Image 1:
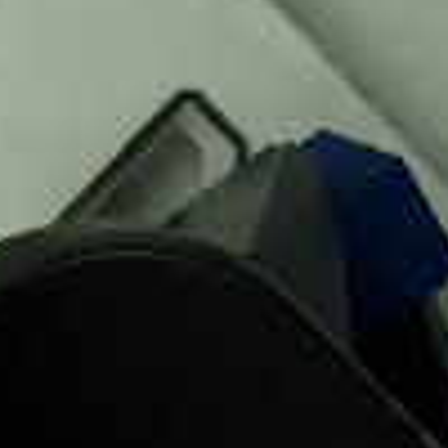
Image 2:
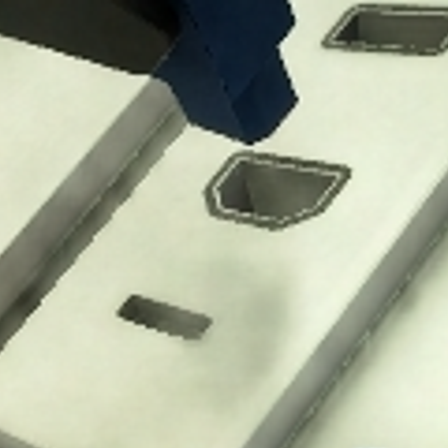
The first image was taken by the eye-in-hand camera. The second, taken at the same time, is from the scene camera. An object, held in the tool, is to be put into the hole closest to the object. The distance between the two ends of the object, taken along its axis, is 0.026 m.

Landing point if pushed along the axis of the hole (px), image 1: (185, 214)
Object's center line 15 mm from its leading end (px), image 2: (192, 14)
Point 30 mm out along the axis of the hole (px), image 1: (241, 221)
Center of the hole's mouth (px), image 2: (268, 190)
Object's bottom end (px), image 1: (223, 224)

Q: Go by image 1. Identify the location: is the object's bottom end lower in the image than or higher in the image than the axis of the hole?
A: Lower
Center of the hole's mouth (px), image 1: (162, 202)

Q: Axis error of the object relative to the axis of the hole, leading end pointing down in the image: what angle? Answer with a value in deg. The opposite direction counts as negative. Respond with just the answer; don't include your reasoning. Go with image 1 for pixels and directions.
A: -8

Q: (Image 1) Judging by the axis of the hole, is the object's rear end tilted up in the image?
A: No
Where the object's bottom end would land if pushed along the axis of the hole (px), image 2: (263, 203)
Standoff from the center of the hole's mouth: 15.3 mm
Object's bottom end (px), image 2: (237, 111)

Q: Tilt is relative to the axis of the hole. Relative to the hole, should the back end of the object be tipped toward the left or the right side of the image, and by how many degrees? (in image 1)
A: Toward the left side, 6 degrees

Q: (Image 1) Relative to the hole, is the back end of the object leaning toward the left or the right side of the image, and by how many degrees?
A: Toward the right side, 6 degrees

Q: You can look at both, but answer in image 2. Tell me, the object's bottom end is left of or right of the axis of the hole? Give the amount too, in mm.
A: Left, 1.3 mm

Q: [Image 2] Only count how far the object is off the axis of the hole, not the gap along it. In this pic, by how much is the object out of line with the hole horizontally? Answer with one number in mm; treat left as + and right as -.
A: +1.3 mm
